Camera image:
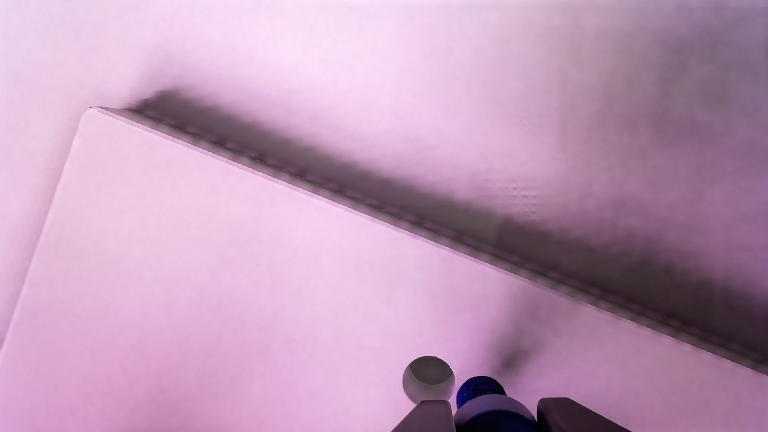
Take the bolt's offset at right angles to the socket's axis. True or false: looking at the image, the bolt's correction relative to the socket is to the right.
False
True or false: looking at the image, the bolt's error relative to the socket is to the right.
True
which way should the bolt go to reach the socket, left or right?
left
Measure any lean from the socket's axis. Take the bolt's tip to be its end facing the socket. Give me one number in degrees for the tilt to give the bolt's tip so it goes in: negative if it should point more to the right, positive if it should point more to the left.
-3°
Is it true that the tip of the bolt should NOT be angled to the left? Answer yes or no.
yes
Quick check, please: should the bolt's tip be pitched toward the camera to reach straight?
Yes
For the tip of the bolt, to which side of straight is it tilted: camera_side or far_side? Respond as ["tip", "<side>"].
["tip", "far_side"]
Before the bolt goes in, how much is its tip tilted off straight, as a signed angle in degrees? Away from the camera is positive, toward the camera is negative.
+2°
